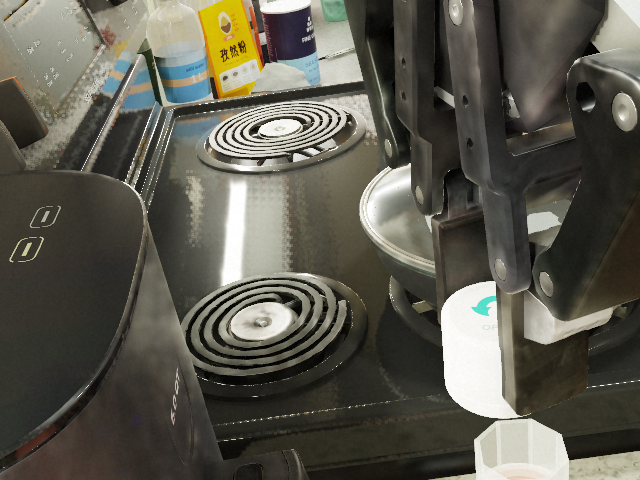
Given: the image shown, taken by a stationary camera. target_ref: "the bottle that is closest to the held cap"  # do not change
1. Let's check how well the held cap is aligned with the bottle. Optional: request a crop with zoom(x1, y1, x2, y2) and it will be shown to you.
zoom(400, 240, 640, 480)
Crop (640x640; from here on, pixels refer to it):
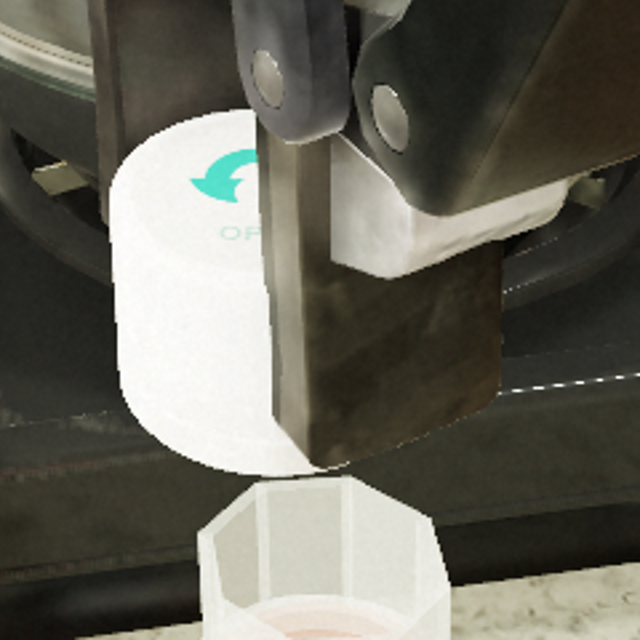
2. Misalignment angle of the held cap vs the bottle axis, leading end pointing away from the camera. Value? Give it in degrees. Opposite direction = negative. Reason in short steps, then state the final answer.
If it were straight, the held cap would be seen about 50° from end-on
It's seen about 49° from end-on
Its top leans 50 - 49 = 1° nearer to the camera, so its leading end points further from the camera
Final answer: 1
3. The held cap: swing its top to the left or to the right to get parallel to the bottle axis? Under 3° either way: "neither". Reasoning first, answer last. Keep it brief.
Leading end at (268, 372)
10 mm back along its center line: (265, 295)
If it were straight, that would be at (266, 295)
The difference has a component of 0.8 px to the left
At about 10.22 px/mm, that's 0.8 / 10.22 = 0.1 mm
Its top leans asin(0.1 / 10) = 1° that way, so its leading end points to the right
Final answer: neither
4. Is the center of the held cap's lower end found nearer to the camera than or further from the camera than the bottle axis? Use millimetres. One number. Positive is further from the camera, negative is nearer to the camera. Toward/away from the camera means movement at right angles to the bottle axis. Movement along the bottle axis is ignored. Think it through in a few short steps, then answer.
Leading end at (268, 372), bottle at (321, 559)
Gap along the axis ≈ 14.4 mm
Pushed straight on, it lands at (271, 478)
Its miss has a component of 79.5 px further from the camera
Scale that way ≈ 6.89 px/mm
Offset = 79.5 / 6.89 = 11.5 mm
Final answer: 11.5
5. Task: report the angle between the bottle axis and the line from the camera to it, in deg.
45
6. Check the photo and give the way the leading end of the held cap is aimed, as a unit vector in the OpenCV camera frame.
[0.14, 0.86, 0.50]
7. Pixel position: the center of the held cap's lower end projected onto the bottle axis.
(319, 450)
